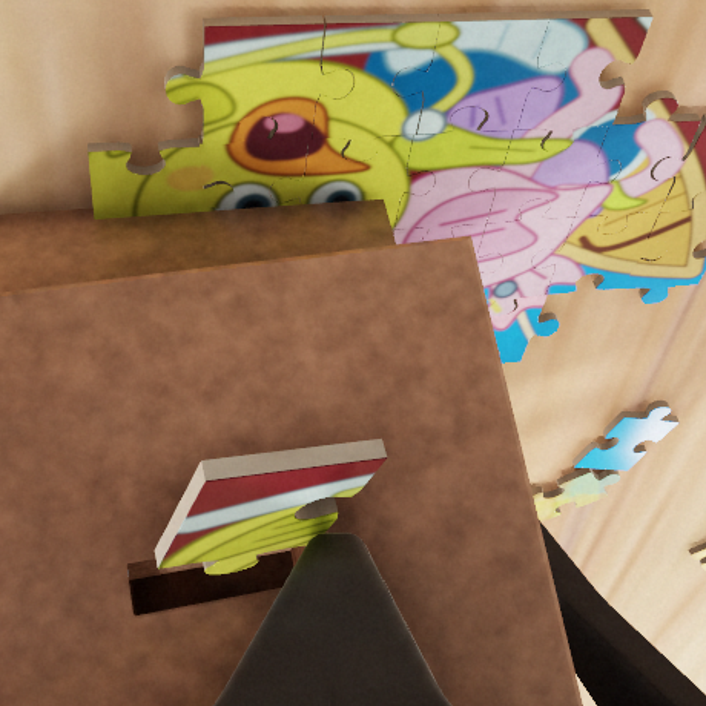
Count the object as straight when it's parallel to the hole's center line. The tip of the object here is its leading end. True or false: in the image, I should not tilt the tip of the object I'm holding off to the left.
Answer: True
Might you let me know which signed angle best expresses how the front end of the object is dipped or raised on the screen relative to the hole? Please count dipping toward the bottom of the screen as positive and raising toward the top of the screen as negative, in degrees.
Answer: +12°
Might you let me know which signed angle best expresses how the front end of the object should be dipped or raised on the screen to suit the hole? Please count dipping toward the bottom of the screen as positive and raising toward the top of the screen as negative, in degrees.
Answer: -12°
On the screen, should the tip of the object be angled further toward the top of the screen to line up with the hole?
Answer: Yes
